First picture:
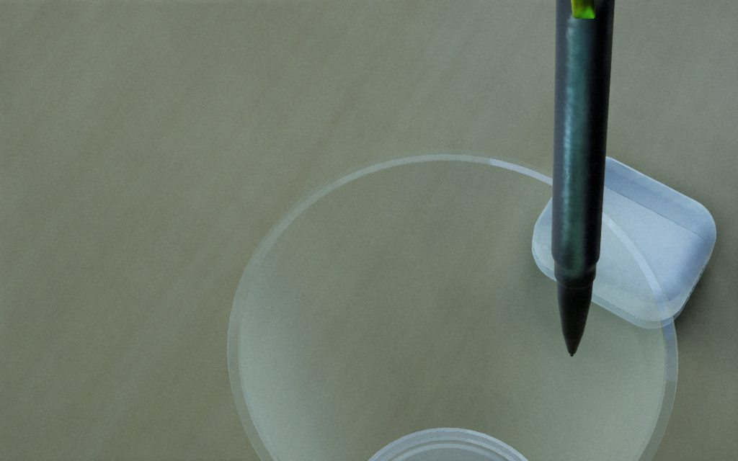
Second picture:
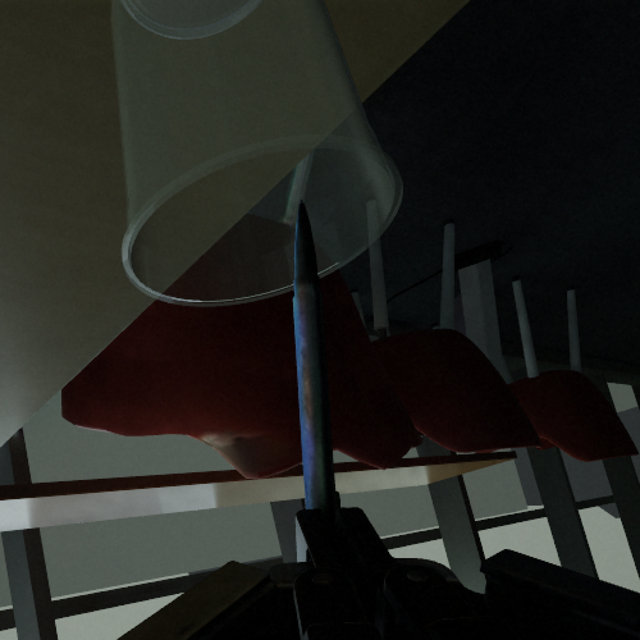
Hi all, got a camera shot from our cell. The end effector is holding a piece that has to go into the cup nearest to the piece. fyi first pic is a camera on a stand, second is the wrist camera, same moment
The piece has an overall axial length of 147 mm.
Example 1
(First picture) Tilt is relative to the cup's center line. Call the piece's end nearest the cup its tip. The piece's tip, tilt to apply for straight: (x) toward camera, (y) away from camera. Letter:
y
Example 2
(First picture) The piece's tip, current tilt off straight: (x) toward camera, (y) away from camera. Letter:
x
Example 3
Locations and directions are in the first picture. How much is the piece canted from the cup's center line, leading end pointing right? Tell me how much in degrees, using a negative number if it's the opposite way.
5.2
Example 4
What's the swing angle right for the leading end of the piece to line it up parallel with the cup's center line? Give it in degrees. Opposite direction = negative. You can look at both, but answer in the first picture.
-5.2
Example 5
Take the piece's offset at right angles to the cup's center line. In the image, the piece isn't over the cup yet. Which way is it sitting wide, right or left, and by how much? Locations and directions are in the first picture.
Right, 24.8 mm
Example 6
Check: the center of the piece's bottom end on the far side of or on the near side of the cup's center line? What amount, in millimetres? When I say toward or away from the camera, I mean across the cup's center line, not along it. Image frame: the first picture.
Near side, 2.5 mm
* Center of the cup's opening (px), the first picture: (450, 335)
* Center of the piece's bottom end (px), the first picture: (571, 355)
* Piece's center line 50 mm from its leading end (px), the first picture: (575, 181)
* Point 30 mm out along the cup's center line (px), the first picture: (453, 257)
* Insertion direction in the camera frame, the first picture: [0.03, 0.55, 0.84]
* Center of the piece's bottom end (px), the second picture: (301, 199)
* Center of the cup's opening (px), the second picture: (260, 240)
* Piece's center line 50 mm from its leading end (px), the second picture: (310, 358)
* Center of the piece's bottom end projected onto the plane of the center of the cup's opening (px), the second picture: (299, 192)
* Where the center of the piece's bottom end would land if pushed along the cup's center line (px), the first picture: (570, 360)
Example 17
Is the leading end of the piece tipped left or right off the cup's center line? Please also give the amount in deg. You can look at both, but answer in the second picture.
Right, 9.8°
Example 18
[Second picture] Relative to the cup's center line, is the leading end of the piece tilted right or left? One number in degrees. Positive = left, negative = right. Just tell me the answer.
-9.8
